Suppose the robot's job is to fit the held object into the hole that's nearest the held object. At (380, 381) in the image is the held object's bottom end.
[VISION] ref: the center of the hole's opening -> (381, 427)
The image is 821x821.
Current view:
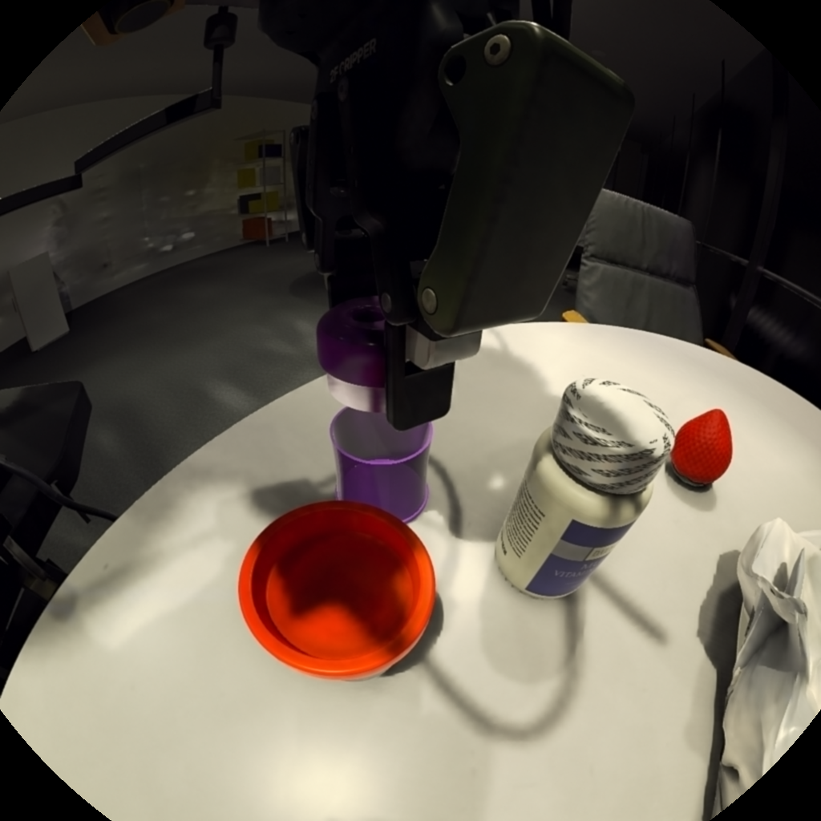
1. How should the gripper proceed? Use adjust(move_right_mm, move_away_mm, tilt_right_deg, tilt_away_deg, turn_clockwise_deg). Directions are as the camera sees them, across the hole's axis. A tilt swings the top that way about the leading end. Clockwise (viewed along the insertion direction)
adjust(0.3, 0.4, -1, -1, 0)
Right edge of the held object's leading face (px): (432, 382)
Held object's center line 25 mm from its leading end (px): (382, 319)
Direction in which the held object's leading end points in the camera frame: [-0.07, 0.80, 0.59]
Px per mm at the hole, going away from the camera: 1.5
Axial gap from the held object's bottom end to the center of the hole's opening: 23 mm
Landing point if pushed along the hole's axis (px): (380, 427)
